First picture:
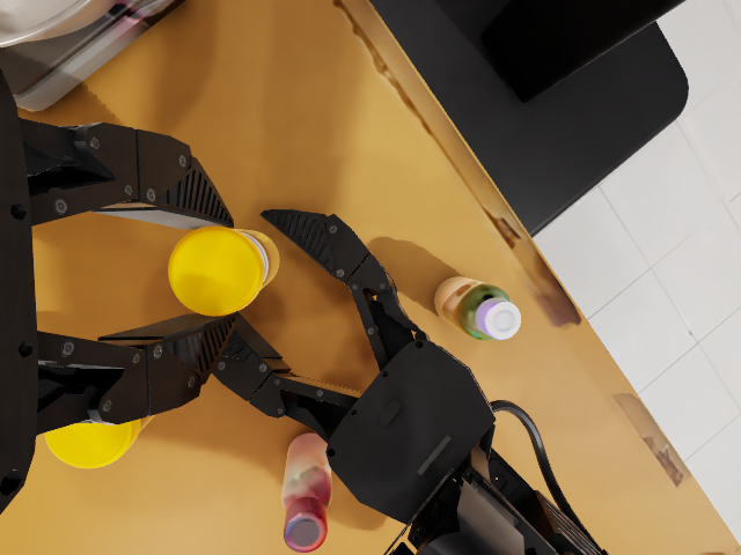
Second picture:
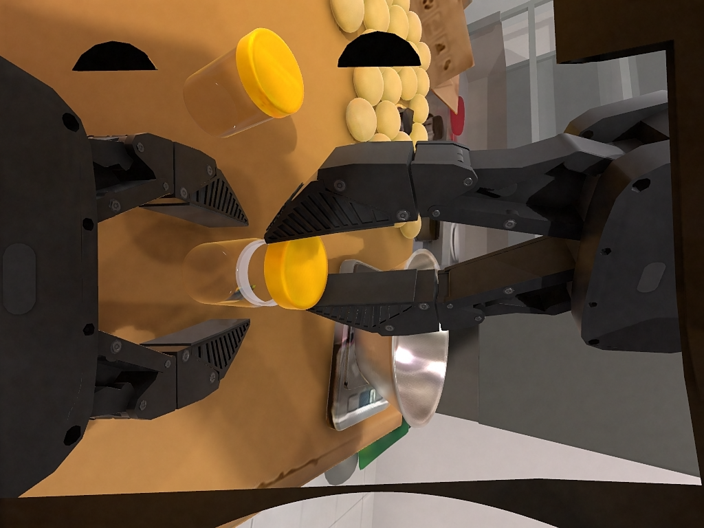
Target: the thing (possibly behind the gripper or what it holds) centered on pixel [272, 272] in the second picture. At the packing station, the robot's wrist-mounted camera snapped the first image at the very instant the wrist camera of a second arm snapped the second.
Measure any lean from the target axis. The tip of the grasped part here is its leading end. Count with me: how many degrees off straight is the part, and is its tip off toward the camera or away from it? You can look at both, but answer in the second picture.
6 degrees, toward the camera.
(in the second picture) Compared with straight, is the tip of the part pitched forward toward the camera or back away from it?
The tip is pitched forward toward the camera.
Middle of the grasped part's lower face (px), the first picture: (221, 271)
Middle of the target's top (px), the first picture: (230, 265)
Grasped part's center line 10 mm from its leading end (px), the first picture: (214, 271)
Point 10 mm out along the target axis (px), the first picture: (226, 267)
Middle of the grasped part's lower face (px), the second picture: (290, 268)
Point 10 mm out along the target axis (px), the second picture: (285, 272)
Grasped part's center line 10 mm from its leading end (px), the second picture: (305, 268)
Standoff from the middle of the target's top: 14 mm
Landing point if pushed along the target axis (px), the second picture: (272, 268)
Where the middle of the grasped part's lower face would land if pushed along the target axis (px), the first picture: (227, 268)
